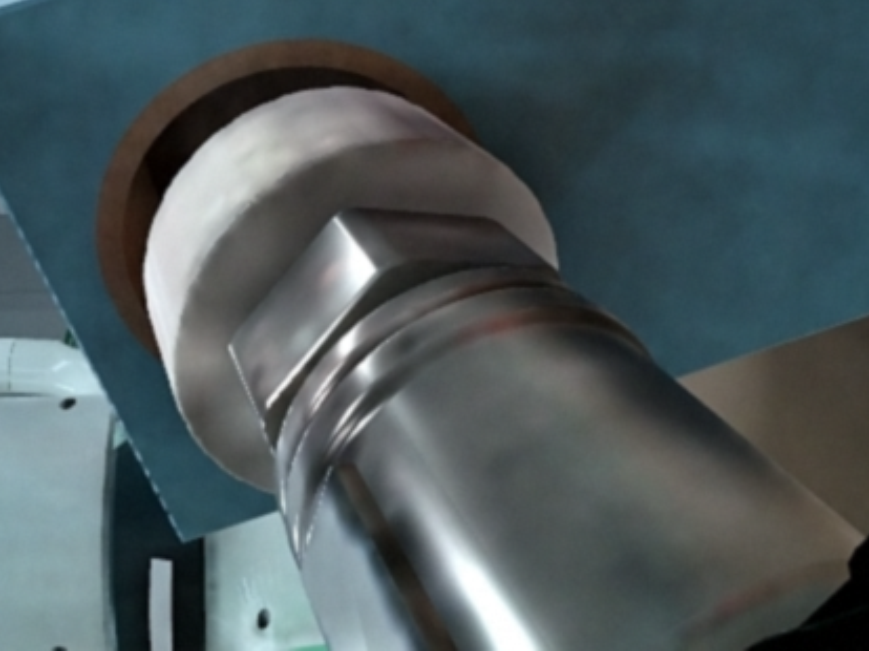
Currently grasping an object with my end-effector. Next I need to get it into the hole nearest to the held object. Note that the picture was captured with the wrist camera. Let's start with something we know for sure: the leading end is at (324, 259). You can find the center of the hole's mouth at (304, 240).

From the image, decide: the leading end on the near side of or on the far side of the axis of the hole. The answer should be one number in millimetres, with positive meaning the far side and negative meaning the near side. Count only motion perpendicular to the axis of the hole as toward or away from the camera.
0
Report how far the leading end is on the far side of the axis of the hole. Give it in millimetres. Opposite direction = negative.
0
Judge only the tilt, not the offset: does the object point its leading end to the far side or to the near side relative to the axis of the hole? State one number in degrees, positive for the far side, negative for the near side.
-4
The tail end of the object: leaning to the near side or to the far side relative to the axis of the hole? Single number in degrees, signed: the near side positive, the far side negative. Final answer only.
-4
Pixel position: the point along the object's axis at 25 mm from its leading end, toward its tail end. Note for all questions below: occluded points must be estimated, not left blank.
(408, 372)
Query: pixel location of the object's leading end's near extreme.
(286, 93)
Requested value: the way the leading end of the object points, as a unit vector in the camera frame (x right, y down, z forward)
[-0.37, -0.43, 0.83]
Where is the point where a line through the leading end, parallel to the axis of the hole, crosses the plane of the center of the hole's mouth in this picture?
(319, 240)
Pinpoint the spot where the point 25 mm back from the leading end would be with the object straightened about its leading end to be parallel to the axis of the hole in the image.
(355, 374)
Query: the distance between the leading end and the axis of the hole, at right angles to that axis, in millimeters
2
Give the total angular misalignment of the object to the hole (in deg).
12
